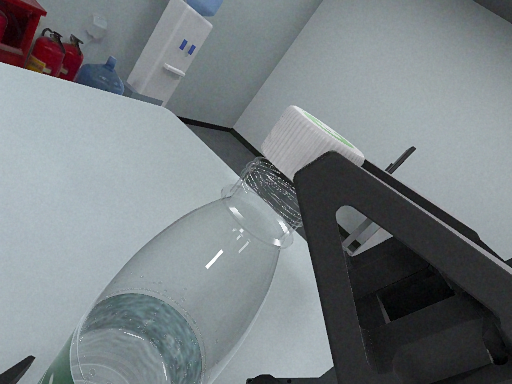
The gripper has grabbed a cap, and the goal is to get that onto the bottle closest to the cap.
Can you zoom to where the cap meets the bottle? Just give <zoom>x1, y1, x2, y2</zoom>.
<zoom>240, 100, 370, 230</zoom>
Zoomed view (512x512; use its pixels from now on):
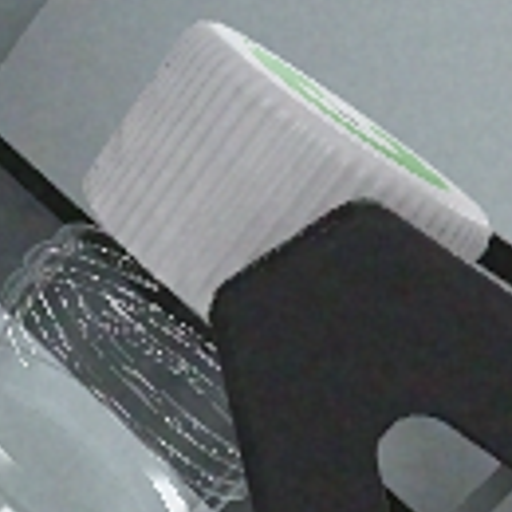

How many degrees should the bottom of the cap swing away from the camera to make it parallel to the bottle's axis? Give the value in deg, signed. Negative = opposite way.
-3

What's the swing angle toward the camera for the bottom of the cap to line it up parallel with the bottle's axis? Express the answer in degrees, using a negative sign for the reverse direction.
+3

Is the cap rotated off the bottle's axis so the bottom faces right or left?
right

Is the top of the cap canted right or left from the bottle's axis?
left
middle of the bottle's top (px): (184, 317)
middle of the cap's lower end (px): (229, 277)
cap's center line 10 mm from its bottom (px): (298, 185)
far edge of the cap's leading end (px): (252, 249)
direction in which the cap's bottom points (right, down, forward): [-0.54, 0.76, 0.36]
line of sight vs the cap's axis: 77°
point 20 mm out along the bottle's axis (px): (334, 140)
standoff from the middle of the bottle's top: 5 mm
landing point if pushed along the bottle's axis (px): (193, 320)
